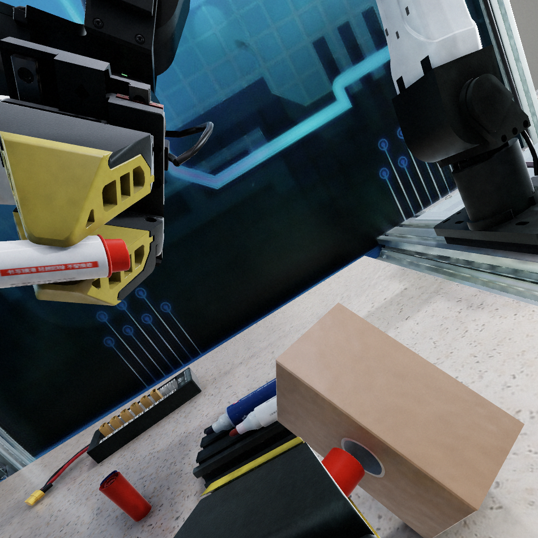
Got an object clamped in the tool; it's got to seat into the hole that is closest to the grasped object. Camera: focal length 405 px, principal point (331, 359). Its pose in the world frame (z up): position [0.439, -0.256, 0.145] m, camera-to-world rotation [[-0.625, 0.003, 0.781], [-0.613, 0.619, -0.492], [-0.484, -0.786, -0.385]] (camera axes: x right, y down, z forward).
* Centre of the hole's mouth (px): (362, 457)
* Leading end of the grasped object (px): (347, 461)
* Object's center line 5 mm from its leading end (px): (340, 472)
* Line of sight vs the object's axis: 69 degrees
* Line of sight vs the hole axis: 68 degrees
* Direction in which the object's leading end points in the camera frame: [0.60, -0.62, 0.50]

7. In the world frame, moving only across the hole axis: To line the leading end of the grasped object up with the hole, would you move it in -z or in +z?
-z

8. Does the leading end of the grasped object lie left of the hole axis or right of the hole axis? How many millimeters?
Left, 3.3 mm

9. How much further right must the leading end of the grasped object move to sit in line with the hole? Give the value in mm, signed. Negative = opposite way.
3.3

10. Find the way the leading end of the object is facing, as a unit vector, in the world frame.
[0.02, -1.00, 0.00]

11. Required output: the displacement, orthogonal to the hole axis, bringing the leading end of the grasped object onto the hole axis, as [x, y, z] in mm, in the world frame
[0.1, 0.0, -4.3]

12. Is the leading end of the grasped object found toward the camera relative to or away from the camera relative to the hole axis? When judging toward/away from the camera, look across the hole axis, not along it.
Toward
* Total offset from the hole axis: 4.3 mm
